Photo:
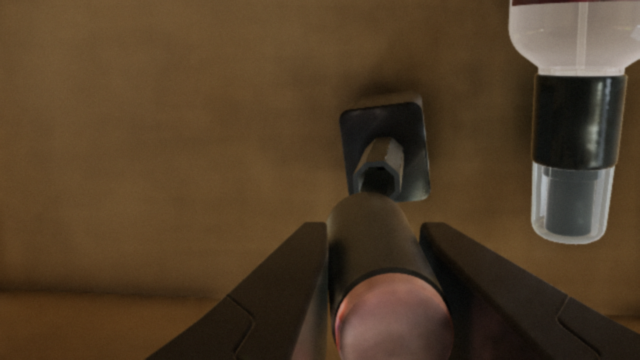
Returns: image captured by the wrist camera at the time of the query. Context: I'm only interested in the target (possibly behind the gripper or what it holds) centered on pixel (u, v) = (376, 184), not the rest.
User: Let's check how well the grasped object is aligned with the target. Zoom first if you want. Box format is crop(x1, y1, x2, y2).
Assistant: crop(170, 90, 440, 360)
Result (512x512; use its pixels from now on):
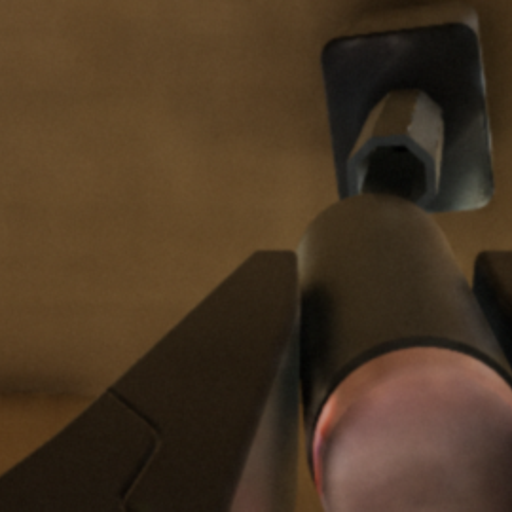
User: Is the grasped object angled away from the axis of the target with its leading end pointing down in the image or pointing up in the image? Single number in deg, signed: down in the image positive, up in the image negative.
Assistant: 1
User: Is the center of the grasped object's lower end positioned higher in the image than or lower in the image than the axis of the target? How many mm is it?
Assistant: lower, 1.5 mm
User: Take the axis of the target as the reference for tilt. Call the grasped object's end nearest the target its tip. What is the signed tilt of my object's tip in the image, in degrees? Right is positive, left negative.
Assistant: -9°
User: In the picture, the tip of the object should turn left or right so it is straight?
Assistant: right
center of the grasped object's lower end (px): (372,271)
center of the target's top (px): (391,179)
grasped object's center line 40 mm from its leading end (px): (416,430)
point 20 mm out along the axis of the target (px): (380,217)
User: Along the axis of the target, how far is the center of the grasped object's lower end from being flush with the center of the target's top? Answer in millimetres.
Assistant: Unclear from nearly end-on: roughly 22 to 39 mm. A side view would help.
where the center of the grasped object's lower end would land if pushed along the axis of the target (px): (393,189)
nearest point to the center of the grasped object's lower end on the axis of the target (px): (369,257)
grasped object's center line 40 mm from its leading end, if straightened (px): (328,438)
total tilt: 9°
